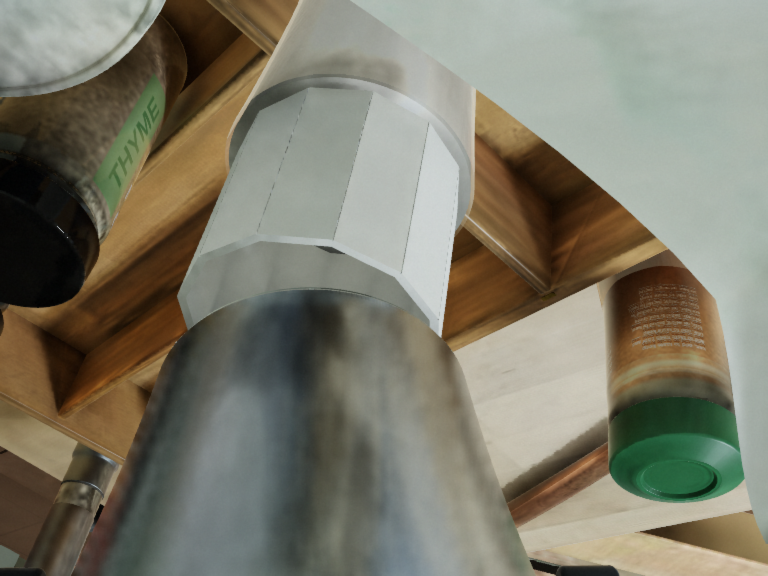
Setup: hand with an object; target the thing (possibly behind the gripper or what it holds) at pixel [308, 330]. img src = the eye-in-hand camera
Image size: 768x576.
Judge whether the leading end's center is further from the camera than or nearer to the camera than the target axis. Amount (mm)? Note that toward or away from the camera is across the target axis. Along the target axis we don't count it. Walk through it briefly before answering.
Leading end at [313, 406], target at [308, 330]
Gap along the axis ≈ 10.4 mm
Pushed straight on, it lands at [326, 354]
Its miss has a component of 19.0 px further from the camera
Scale that way ≈ 3.71 px/mm
Offset = 19.0 / 3.71 = 5.1 mm
So: Further, 5.1 mm

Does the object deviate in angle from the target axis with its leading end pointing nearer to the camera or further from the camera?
Further

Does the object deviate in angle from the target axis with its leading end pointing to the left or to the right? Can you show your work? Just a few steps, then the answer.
Leading end at [313, 406]
20 mm back along its center line: [310, 511]
If it were straight, that would be at [285, 523]
The difference has a component of 21.1 px to the right
At about 7.16 px/mm, that's 21.1 / 7.16 = 2.9 mm
Its tail end leans asin(2.9 / 20) = 8° that way, so its leading end points to the left
So: Left
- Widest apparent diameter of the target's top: 267 px
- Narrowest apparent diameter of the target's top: 164 px
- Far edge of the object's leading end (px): [292, 501]
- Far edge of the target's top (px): [291, 401]
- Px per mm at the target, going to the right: 6.2
